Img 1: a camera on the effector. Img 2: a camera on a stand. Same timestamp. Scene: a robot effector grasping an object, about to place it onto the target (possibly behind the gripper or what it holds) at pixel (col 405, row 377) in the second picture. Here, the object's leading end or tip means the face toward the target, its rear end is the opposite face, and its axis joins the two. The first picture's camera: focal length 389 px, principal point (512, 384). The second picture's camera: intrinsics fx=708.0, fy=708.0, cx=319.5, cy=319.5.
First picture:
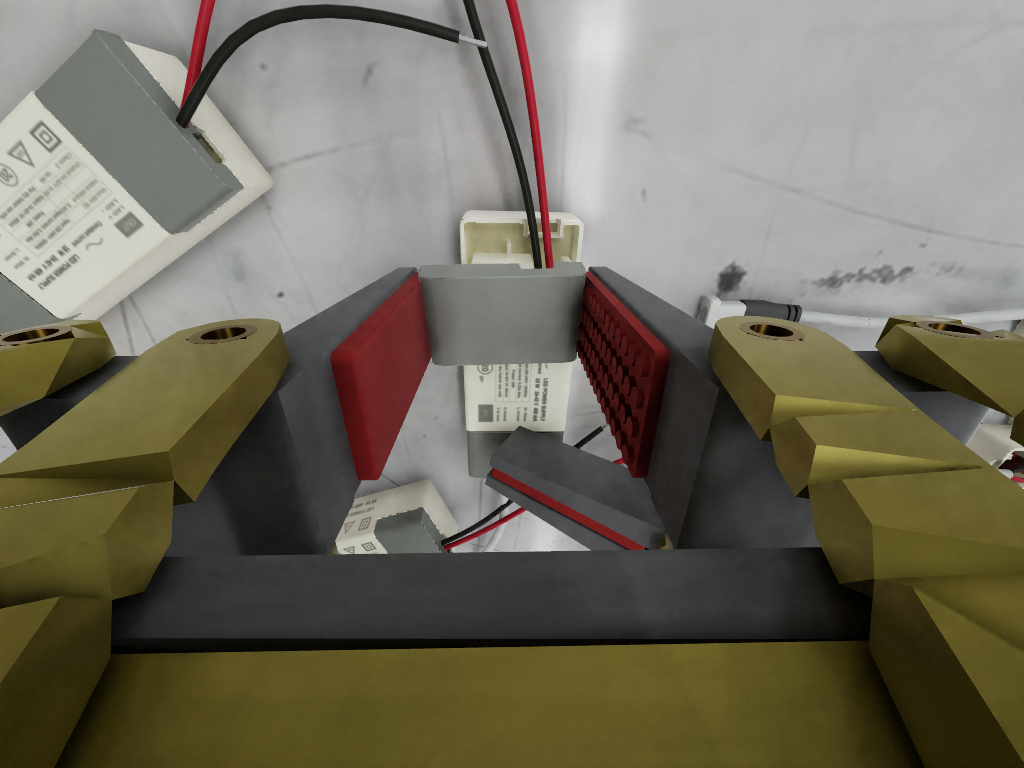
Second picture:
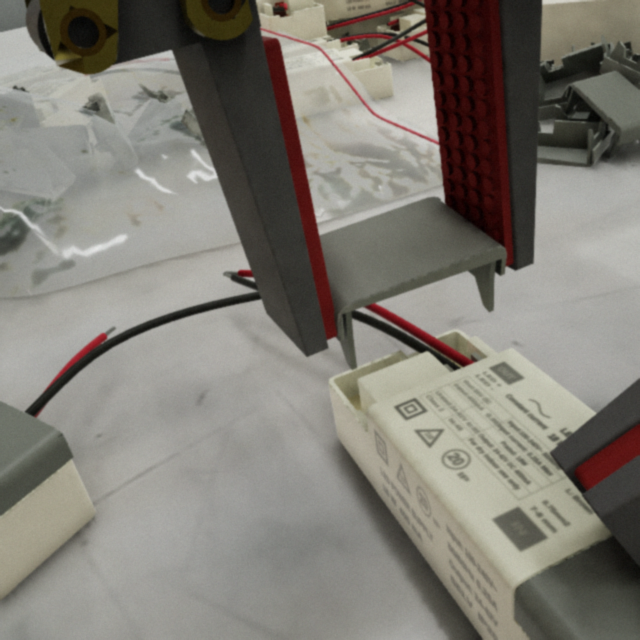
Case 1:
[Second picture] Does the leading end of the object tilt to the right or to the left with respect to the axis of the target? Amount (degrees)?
Left, 4°

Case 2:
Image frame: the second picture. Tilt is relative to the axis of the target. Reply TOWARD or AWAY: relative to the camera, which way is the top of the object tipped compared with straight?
TOWARD

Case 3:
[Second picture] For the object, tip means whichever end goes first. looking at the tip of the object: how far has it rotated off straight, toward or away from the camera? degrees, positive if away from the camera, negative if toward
+7°

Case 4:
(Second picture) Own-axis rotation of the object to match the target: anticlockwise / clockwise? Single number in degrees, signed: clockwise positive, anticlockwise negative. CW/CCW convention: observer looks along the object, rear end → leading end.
2

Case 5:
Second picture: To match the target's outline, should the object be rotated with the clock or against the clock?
with

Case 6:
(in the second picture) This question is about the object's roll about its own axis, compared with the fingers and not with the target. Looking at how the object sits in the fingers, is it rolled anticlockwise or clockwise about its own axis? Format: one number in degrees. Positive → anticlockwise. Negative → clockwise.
1
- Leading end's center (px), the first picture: (502, 298)
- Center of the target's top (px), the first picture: (502, 282)
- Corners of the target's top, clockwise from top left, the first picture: (470, 261), (534, 262), (531, 301), (471, 300)
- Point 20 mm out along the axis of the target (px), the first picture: (502, 302)
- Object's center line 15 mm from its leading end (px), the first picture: (503, 324)
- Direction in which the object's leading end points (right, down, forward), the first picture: [-0.03, -0.62, 0.79]
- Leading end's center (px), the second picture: (398, 311)
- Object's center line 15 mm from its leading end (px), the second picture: (396, 256)
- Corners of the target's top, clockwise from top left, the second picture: (355, 378), (428, 349), (457, 376), (380, 407)
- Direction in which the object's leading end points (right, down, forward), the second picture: [0.09, 0.77, 0.64]
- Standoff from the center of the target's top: 18.2 mm
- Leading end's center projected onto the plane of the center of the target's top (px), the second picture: (404, 376)
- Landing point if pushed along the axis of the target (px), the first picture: (502, 280)

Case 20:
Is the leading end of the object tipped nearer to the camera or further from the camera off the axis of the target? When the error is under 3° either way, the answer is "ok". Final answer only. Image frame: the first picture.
Nearer

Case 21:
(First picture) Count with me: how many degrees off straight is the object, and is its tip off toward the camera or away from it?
8 degrees, toward the camera.
